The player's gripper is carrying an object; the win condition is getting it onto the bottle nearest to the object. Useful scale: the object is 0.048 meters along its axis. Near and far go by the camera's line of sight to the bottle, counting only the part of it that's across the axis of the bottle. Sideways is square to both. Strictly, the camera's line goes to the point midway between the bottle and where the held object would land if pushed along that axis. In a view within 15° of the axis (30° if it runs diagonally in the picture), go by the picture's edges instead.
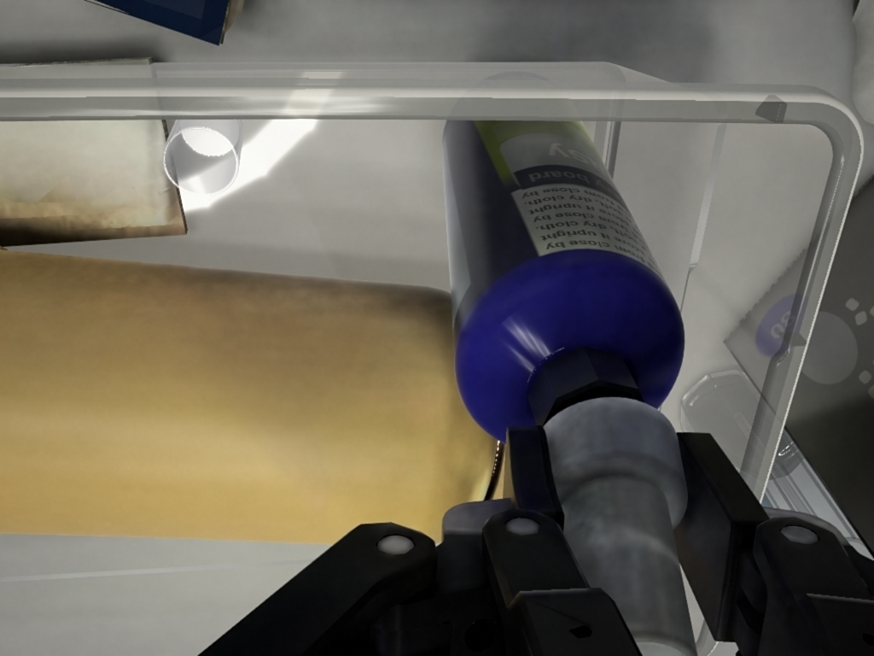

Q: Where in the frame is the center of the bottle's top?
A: (596, 426)

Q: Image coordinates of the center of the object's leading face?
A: (604, 450)

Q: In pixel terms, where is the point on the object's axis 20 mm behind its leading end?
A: (620, 530)

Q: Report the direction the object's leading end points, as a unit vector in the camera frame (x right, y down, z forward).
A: [0.02, -0.59, 0.81]

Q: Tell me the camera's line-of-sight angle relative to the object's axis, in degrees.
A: 45

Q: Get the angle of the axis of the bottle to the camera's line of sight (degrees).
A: 42

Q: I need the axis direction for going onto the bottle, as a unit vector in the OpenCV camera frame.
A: [-0.11, -0.53, 0.84]

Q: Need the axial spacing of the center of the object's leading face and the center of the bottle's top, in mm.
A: 4.7

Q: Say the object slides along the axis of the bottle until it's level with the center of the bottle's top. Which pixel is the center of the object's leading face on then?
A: (598, 434)

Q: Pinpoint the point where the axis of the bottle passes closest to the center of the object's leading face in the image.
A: (602, 441)

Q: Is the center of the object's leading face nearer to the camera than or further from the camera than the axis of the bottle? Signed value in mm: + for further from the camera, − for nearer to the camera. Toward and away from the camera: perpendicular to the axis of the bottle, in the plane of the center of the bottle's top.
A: 2.3

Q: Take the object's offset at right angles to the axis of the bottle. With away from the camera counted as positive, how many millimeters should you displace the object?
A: -2.3 mm

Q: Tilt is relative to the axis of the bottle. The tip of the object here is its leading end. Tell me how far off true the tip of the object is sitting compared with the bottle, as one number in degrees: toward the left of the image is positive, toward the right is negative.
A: -8°

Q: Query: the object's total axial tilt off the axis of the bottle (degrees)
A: 8
